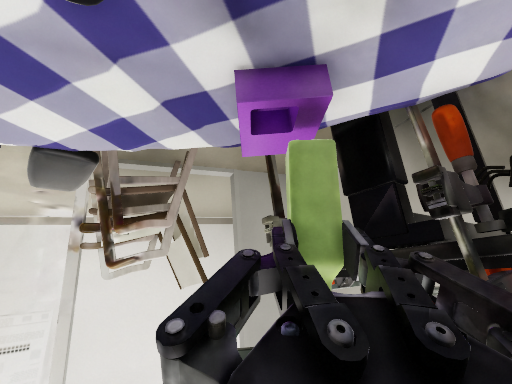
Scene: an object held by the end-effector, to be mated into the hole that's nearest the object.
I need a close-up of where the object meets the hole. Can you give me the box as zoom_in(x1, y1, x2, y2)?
zoom_in(160, 10, 430, 280)
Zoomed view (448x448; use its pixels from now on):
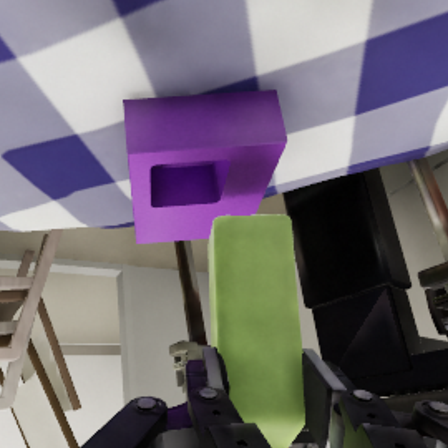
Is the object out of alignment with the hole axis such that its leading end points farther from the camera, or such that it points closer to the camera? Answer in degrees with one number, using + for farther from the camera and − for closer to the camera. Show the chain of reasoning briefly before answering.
If it were straight, the object would be seen about 64° from end-on
It's seen about 68° from end-on
Its rear end leans 68 - 64 = 4° farther from the camera, so its leading end points closer to the camera
So: -4
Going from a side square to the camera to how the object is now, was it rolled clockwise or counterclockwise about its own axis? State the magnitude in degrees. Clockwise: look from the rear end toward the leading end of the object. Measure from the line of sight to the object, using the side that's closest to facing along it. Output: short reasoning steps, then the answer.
Across its leading end, its midline runs from x=211, y=228 to x=281, y=226
Square to the camera, that would run from x=211, y=230 to x=282, y=224
So it's rolled about 11° clockwise
So: clockwise, 11 degrees
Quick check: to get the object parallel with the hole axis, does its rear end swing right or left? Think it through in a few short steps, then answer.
Leading end at x=246, y=227
50 mm back along its center line: x=252, y=340
If it were straight, that would be at x=265, y=338
The difference has a component of 12.3 px left
At about 2.51 px/mm, that's 12.3 / 2.51 = 4.9 mm
Its rear end leans asin(4.9 / 50) = 6° that way, so its leading end points right
So: right
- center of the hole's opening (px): x=187, y=185
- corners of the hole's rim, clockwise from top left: x=149, y=165, x=231, y=159, x=219, y=202, x=150, y=208
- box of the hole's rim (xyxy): [149, 159, 231, 208]
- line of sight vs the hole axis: 57 degrees
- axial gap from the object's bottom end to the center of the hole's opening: 24.2 mm
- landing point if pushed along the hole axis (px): x=238, y=180
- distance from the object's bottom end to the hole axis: 23.1 mm
